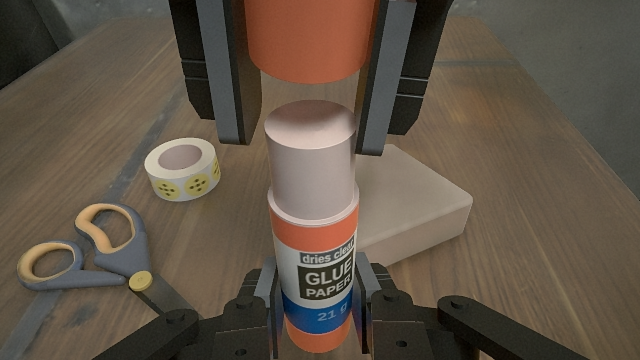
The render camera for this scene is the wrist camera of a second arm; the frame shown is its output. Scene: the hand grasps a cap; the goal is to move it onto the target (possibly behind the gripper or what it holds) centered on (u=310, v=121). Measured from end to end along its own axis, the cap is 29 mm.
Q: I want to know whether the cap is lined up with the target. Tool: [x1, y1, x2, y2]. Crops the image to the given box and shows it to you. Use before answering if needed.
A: [160, 0, 400, 240]
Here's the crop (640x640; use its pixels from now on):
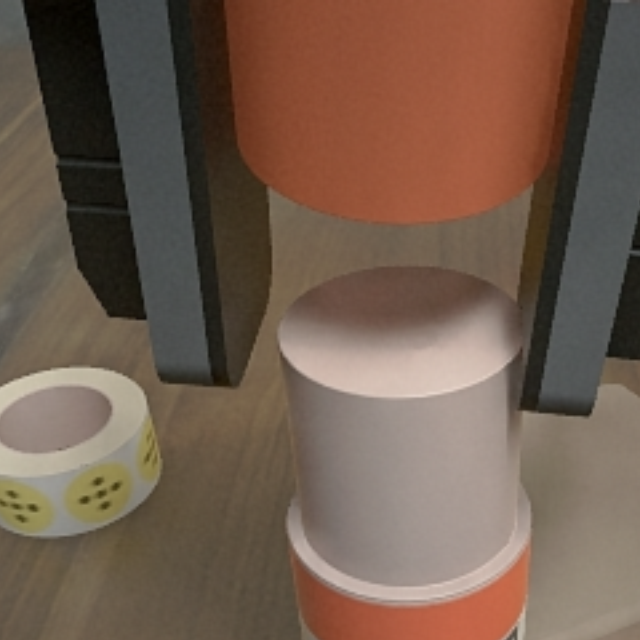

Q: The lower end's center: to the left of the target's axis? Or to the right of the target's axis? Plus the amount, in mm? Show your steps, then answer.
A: Lower end at (394,133), target at (402,324)
Gap along the axis ≈ 17.2 mm
Pushed straight on, it lands at (400,307)
Its miss has a component of 0.8 px to the left
Scale that way ≈ 10.34 px/mm
Offset = 0.8 / 10.34 = 0.1 mm
So: left, 0.1 mm

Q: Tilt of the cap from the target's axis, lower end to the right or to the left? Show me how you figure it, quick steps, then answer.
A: Lower end at (394,133)
10 mm back along its center line: (398,18)
If it were straight, that would be at (389,11)
The difference has a component of 8.0 px to the right
At about 12.54 px/mm, that's 8.0 / 12.54 = 0.6 mm
Its tail end leans asin(0.6 / 10) = 3° that way, so its lower end points to the left
So: left

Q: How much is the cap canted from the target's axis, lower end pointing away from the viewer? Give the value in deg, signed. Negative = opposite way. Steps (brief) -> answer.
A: Lower end at (394,133)
10 mm back along its center line: (398,18)
If it were straight, that would be at (389,11)
The difference has a component of 5.6 px toward the viewer
At about 3.65 px/mm, that's 5.6 / 3.65 = 1.5 mm
Its tail end leans asin(1.5 / 10) = 9° that way, so its lower end points away from the viewer
So: +9

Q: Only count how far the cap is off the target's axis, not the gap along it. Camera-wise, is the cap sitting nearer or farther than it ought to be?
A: farther
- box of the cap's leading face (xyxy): [236, 58, 549, 225]
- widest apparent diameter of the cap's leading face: 313 px
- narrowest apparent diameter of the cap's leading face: 165 px
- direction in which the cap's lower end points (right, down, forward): [-0.05, 0.65, 0.75]
